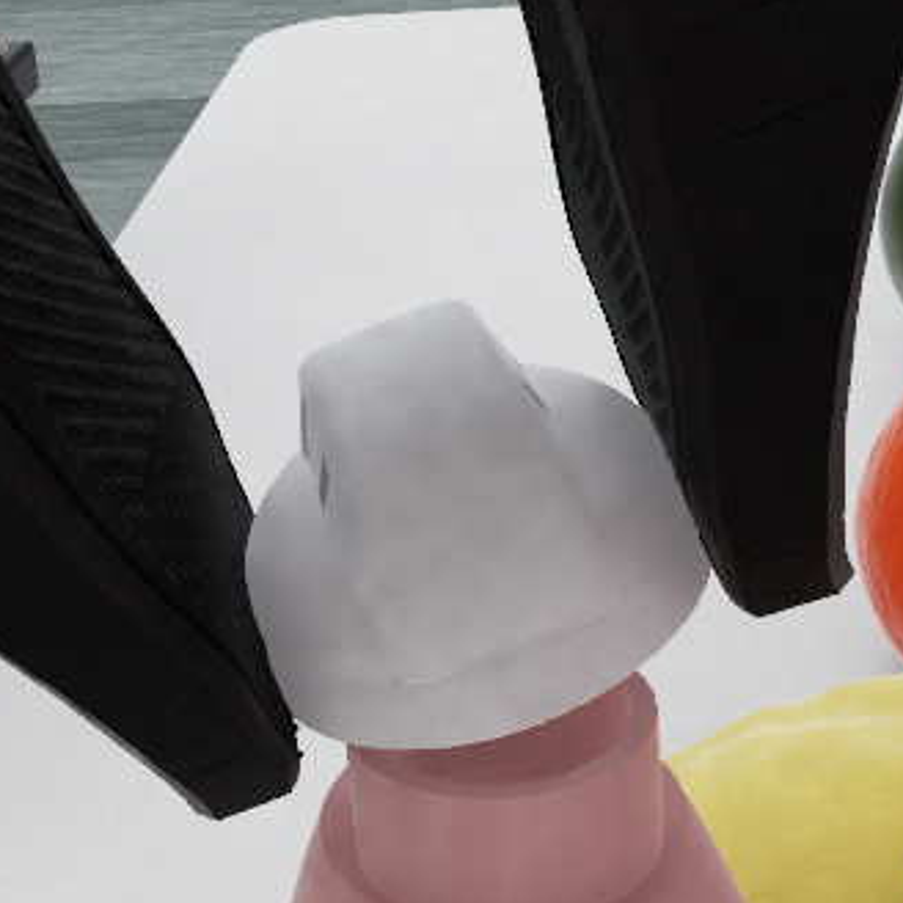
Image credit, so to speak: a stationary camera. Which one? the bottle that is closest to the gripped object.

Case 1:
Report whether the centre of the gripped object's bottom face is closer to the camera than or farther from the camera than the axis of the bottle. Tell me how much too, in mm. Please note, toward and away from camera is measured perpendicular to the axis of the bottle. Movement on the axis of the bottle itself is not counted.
Farther, 4.1 mm

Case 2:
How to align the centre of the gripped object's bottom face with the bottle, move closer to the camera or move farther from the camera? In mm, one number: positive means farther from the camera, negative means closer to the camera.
-4.1

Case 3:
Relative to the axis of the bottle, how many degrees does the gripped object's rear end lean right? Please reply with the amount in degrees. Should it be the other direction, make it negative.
-14

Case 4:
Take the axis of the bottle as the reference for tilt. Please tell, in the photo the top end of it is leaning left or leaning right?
left

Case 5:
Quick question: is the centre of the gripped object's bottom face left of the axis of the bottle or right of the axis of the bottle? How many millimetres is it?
0.0 mm

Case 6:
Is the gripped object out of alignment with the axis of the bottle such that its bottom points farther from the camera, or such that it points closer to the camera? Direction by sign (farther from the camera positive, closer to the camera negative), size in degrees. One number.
+4

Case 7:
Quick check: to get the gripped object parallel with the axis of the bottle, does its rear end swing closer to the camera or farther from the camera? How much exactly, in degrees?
Farther, 4°

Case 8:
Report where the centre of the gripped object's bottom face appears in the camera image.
(491,611)

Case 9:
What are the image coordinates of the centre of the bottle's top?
(499,711)

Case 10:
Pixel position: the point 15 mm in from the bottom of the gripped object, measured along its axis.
(413,406)

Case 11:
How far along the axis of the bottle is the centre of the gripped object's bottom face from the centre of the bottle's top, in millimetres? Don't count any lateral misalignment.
4.7 mm

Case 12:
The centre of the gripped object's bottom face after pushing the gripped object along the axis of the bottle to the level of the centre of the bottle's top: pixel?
(496,677)

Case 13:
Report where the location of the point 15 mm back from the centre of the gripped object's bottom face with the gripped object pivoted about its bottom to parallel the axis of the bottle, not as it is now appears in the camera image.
(473,388)
